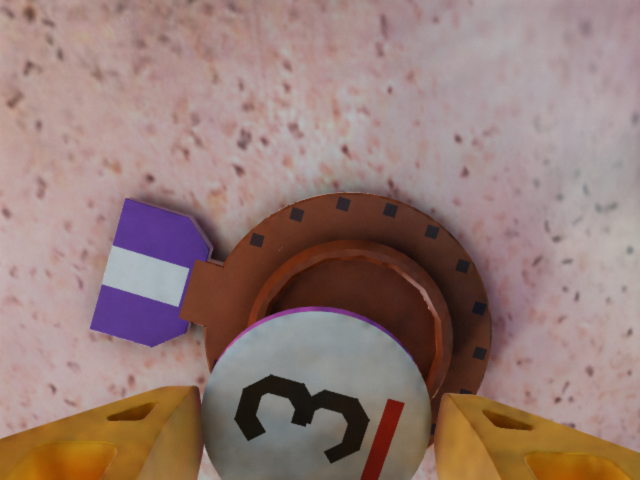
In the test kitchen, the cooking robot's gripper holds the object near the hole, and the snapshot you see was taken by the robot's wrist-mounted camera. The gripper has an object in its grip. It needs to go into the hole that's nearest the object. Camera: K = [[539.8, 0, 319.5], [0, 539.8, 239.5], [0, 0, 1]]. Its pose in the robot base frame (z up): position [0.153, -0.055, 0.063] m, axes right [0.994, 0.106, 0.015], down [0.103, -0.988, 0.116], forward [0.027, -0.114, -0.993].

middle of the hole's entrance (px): (351,346)
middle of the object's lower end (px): (316,413)
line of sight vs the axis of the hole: 18 deg
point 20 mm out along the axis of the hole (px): (358,378)
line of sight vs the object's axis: 28 deg
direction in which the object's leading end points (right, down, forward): [0.01, -0.18, 0.98]
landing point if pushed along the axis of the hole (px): (315,356)

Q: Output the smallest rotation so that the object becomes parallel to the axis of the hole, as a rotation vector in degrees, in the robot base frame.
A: [-4, 1, 0]

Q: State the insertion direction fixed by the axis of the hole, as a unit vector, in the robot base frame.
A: [0.00, 0.00, -1.00]

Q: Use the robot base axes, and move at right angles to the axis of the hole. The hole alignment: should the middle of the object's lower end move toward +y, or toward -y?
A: +y

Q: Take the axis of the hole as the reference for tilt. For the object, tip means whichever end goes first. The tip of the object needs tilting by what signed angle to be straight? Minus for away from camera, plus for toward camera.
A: -3°

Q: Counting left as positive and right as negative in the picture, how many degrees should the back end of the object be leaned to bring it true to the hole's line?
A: -2°

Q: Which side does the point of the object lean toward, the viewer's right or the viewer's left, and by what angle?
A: The viewer's right, 2°

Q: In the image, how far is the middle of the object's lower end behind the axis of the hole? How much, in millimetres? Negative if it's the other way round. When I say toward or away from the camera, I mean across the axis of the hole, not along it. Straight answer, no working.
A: 1

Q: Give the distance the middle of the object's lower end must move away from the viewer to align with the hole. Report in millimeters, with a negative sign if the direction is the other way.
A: -1
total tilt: 4 deg
